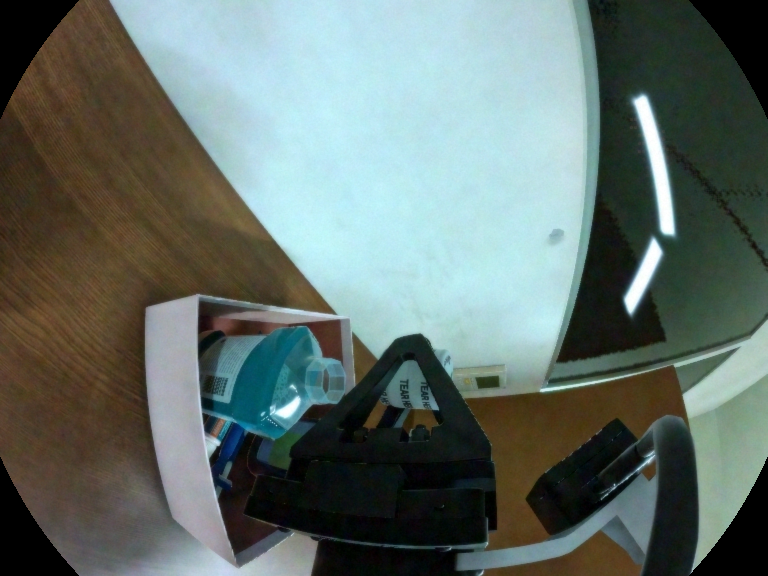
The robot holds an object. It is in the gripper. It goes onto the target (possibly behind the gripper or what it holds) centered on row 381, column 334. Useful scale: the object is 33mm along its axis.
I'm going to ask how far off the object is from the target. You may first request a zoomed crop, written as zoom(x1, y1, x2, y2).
zoom(270, 300, 450, 480)
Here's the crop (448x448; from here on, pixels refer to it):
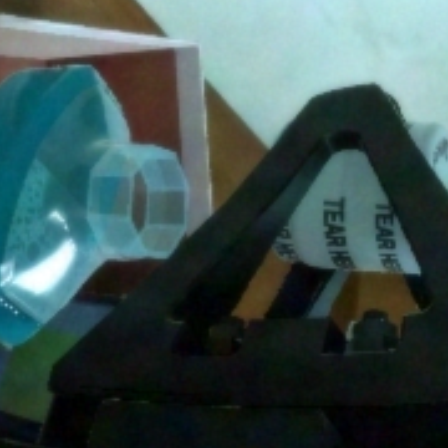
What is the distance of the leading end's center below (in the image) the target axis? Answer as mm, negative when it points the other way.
-3.5
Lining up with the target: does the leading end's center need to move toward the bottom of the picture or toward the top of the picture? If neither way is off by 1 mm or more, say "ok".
Down
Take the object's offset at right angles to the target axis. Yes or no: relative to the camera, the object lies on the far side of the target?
Yes
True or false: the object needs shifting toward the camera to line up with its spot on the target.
True
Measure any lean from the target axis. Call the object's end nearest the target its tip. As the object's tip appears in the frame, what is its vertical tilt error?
Tip tilted up
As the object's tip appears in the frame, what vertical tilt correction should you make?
Tip tilted down
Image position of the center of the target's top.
(160, 203)
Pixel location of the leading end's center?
(292, 188)
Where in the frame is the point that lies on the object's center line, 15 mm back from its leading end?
(358, 193)
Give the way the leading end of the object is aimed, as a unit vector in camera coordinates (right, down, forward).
[-0.90, 0.05, 0.43]
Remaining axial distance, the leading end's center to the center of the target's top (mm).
28.5 mm
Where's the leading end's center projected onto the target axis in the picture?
(278, 205)
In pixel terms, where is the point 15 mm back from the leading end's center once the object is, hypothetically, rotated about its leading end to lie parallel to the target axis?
(359, 186)
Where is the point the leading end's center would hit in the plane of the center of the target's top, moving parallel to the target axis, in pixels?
(178, 188)
